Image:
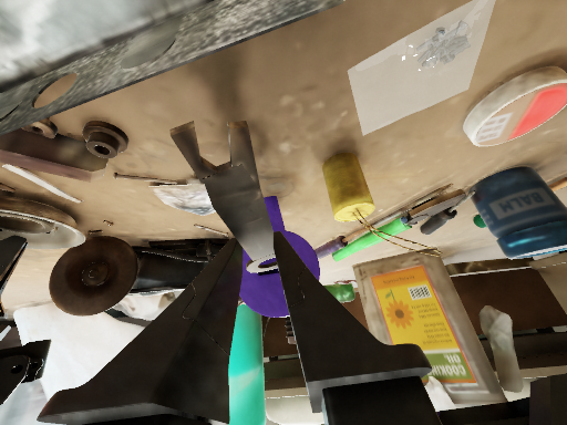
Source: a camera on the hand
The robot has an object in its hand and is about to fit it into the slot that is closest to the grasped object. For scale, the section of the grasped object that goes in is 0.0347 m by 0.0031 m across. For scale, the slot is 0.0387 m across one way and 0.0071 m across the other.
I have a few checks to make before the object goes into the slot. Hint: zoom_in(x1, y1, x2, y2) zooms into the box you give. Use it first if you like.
zoom_in(230, 190, 350, 310)
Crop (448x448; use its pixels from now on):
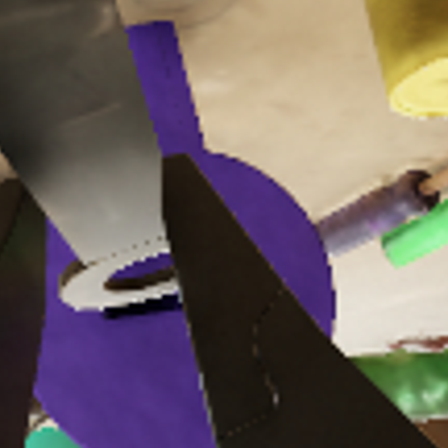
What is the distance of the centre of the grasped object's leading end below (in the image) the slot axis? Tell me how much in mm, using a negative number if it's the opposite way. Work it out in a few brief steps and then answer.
Leading end at (164,287), slot at (173,296)
Gap along the axis ≈ 31.2 mm
Pushed straight in, it lands at (179,313)
Its miss has a component of 16.2 px down in the image
Scale that way ≈ 3.87 px/mm
Offset = 16.2 / 3.87 = 4.2 mm
So: 4.2
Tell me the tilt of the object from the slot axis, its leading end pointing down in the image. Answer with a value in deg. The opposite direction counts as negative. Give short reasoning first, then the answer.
Leading end at (164,287)
50 mm back along its center line: (132,216)
If it were straight, that would be at (125,223)
The difference has a component of 6.1 px up in the image
At about 5.69 px/mm, that's 6.1 / 5.69 = 1.1 mm
Its rear end leans asin(1.1 / 50) = 1° that way, so its leading end points down in the image
So: 1
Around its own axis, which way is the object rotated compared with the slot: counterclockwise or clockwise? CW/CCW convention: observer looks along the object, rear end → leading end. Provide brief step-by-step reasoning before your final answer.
Across its leading end, its midline runs from (132,297) to (195,276)
Matched to the slot, that would run from (131,291) to (197,282)
So it's rolled about 11° counterclockwise
So: Counterclockwise
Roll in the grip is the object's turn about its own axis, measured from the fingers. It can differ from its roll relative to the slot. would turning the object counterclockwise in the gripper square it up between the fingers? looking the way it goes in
no
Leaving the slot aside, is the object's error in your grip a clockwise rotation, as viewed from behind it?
No
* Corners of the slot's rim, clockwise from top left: (100,293), (243,273), (247,300), (102,320)
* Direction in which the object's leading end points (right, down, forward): [0.07, 0.47, 0.88]
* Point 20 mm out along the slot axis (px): (163,279)
